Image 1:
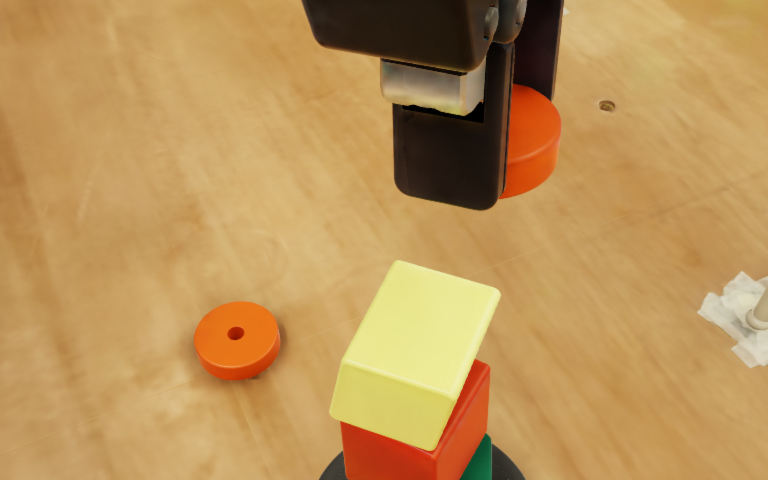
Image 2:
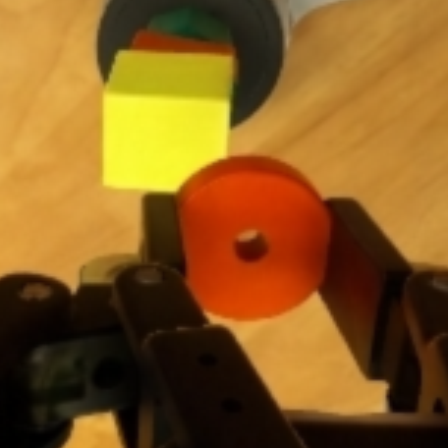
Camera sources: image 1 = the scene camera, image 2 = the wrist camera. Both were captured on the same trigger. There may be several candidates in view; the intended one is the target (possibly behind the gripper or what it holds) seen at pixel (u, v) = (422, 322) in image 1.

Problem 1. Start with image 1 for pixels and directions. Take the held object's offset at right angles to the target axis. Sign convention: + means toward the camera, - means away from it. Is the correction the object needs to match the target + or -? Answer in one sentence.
The correction is +.

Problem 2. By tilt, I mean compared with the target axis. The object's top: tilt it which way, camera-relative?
Toward the camera.

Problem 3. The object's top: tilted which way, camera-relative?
Away from the camera.

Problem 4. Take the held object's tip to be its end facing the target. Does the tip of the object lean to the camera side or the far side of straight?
It leans to the camera side, by 8°.

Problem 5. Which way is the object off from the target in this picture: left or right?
right
